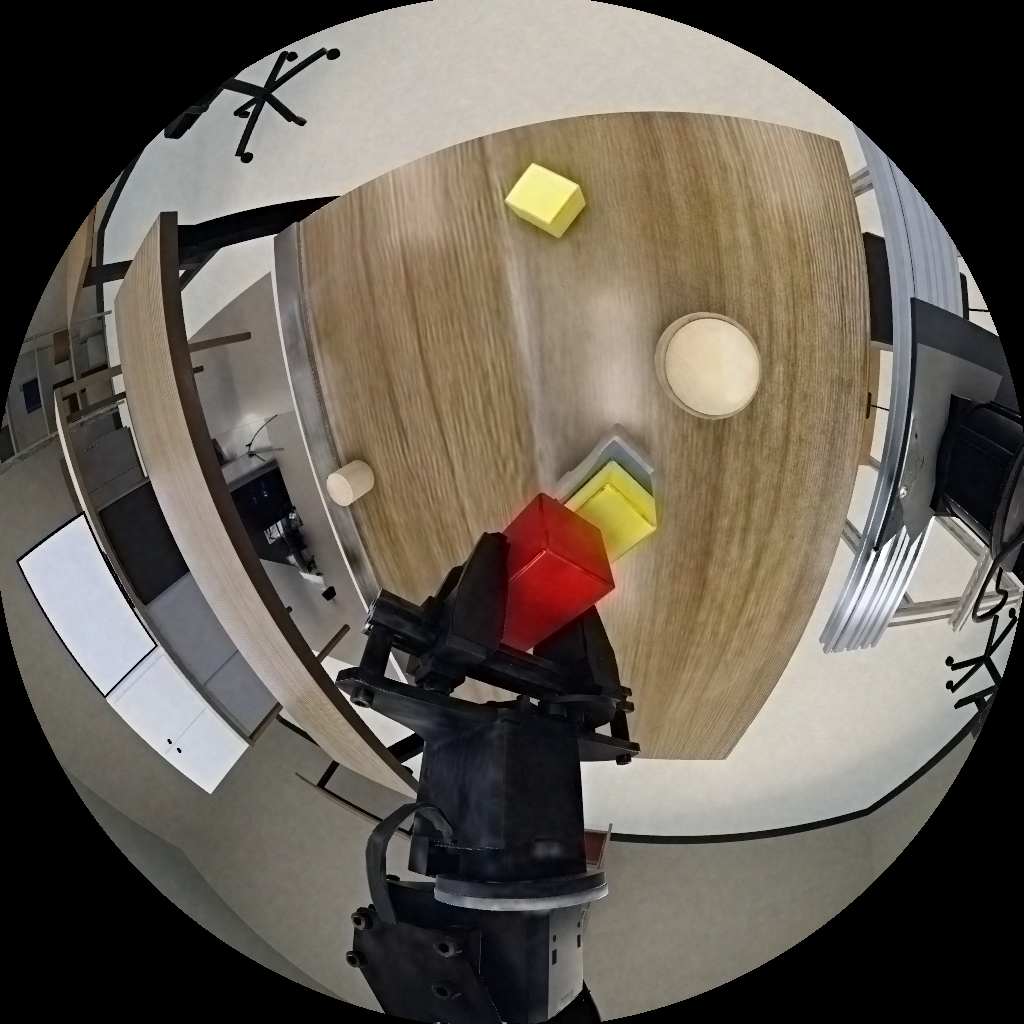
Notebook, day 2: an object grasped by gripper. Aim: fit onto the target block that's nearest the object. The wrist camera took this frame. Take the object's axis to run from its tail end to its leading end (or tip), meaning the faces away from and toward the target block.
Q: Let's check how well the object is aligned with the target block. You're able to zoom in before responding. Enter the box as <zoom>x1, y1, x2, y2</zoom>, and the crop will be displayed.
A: <zoom>380, 320, 800, 740</zoom>
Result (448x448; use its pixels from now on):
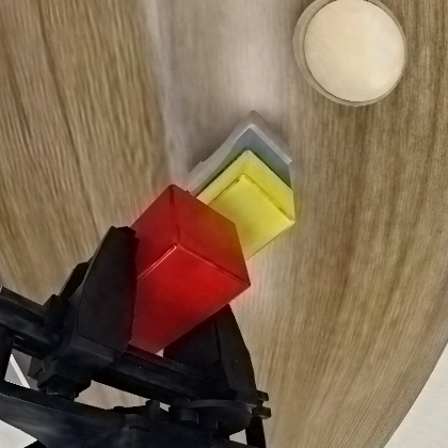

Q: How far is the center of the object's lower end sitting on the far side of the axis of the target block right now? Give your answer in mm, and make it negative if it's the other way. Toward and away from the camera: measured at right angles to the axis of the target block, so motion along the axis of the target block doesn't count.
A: 5.1

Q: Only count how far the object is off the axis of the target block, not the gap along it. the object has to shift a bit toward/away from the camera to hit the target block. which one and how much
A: toward, 5.1 mm

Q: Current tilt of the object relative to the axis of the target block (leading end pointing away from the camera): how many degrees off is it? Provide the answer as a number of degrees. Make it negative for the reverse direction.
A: -4.4

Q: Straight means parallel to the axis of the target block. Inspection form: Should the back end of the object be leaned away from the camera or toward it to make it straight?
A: The back end should be leaned 4.4° toward the camera.
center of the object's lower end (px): (152, 254)
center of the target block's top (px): (216, 244)
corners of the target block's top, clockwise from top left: (144, 260), (243, 170), (297, 223), (193, 301)
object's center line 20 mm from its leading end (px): (153, 293)
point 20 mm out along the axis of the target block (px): (209, 273)
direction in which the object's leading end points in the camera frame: [0.02, -0.59, 0.81]
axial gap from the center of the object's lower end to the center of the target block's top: 14.0 mm
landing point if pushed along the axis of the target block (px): (162, 235)
